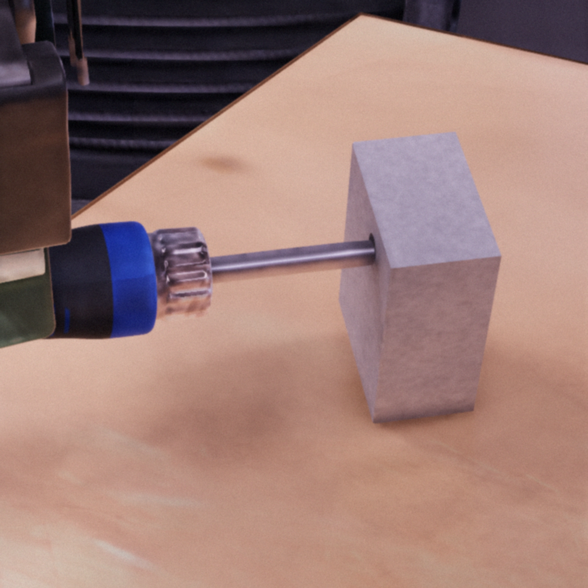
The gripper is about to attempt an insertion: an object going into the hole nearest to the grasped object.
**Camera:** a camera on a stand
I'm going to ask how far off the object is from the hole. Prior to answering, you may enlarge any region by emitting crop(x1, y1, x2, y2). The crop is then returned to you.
crop(260, 180, 400, 320)
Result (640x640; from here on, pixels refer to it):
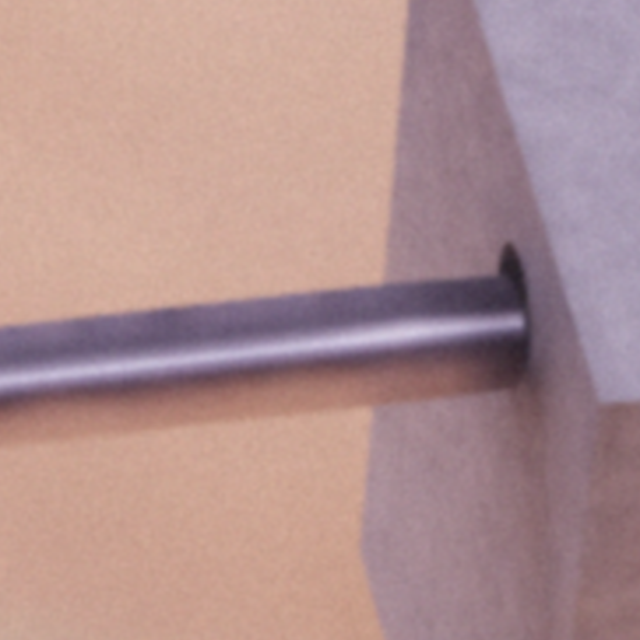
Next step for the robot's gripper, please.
Tilt the object's tail end 6° away from the camera, pivoting on its leading end. Move the object 1.6 mm up in the image and 0.5 mm away from the camera. Then guide it straight in.
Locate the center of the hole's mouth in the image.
(514, 307)
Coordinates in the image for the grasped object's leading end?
(508, 332)
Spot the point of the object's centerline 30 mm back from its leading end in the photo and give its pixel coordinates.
(74, 375)
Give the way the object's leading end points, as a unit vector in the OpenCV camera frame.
[0.96, -0.10, 0.26]
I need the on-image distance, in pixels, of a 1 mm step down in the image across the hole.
14.9
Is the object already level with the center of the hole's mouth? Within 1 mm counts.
Yes
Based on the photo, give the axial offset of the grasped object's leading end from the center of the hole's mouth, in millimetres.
0.7 mm
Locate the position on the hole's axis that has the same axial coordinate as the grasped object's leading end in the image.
(504, 309)
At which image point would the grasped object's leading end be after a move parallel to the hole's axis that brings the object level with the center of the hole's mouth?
(519, 330)
